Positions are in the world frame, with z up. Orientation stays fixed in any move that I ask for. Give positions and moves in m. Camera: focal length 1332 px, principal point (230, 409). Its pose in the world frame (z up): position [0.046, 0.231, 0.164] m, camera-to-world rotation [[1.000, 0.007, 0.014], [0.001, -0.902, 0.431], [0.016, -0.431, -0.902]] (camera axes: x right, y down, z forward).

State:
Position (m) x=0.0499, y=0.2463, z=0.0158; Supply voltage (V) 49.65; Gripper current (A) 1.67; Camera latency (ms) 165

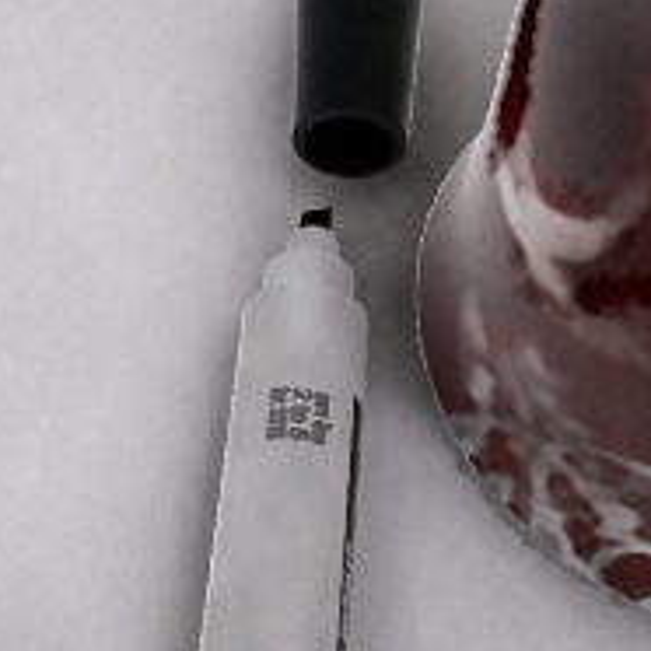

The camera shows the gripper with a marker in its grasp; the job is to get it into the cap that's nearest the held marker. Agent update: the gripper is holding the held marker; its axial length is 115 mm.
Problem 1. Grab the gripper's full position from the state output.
x=0.0499, y=0.2463, z=0.0158
